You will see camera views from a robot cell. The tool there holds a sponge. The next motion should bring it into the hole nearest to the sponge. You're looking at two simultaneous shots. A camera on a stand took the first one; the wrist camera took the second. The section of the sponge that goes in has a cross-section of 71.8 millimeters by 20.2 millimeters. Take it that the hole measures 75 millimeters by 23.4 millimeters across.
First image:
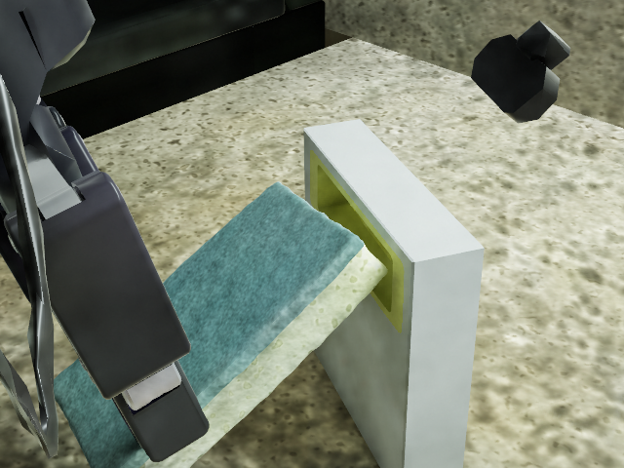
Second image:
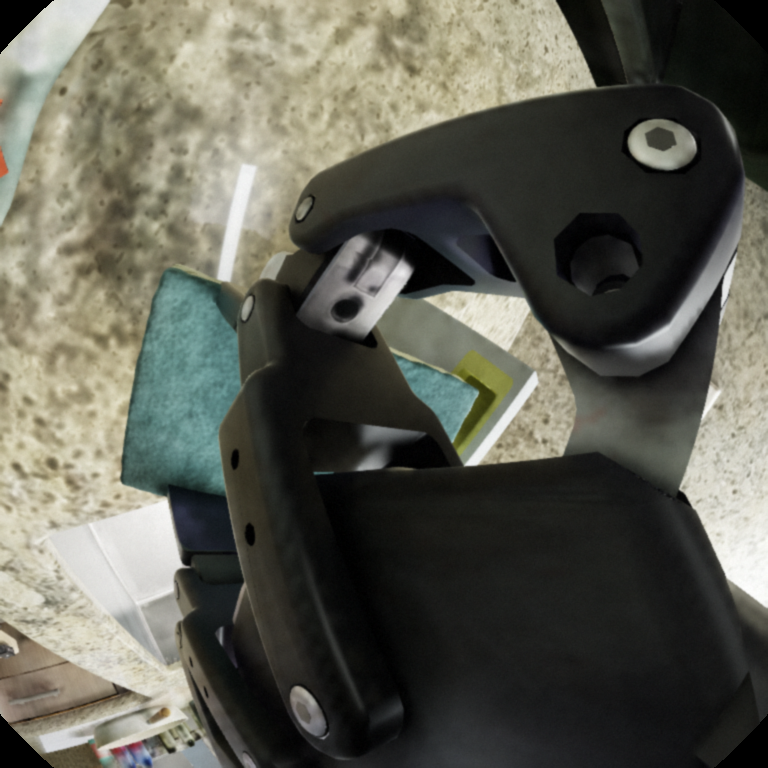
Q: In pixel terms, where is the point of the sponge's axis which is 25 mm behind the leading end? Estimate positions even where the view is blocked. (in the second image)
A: x=381, y=446
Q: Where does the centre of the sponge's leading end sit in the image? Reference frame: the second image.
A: x=431, y=458
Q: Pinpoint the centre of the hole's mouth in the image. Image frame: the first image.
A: x=351, y=233
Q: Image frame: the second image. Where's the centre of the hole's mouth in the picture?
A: x=428, y=445
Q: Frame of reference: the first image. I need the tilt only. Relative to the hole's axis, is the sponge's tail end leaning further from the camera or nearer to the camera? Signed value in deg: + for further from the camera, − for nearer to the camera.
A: 7.2
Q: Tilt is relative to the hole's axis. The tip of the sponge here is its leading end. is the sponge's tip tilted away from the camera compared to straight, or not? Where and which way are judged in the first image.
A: no
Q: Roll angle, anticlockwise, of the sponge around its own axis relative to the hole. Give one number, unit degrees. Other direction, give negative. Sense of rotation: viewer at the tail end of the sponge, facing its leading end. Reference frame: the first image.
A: 8.1
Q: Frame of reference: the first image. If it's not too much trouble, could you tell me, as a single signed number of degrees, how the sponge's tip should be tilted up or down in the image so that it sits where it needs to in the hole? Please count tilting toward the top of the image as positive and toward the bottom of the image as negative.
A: -31.8°
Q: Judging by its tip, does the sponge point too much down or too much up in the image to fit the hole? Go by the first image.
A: up
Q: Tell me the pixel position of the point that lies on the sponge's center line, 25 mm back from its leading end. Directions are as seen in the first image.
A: x=280, y=269
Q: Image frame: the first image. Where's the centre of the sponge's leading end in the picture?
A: x=331, y=222
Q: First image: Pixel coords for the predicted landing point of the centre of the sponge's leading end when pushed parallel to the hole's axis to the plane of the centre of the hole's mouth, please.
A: x=353, y=217
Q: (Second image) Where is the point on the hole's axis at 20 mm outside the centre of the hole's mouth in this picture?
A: x=410, y=443
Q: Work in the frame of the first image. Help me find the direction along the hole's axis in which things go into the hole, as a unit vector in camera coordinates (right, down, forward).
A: [0.94, -0.18, 0.28]
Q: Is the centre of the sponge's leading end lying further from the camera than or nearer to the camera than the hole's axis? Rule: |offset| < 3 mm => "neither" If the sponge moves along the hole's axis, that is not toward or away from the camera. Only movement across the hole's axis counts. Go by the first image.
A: nearer
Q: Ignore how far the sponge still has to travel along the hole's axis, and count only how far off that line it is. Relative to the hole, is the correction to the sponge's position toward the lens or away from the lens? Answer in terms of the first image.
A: Away from the lens
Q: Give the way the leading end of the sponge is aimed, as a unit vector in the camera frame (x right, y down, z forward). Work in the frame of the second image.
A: [0.84, 0.30, 0.46]
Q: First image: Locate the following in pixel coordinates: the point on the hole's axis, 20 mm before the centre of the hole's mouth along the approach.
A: x=299, y=243
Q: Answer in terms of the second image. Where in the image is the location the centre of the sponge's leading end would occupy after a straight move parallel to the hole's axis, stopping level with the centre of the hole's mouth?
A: x=438, y=458
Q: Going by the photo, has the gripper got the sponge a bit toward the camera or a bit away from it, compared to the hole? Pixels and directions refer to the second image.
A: A bit toward the camera, 5.3 mm.
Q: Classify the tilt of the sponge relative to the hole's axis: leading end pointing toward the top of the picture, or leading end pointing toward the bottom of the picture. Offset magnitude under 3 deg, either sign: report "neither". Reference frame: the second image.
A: down
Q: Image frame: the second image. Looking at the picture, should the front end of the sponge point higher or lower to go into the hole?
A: higher
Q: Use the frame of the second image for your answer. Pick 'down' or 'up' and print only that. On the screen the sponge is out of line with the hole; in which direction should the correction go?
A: up
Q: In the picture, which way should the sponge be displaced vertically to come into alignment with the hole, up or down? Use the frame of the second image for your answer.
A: Up
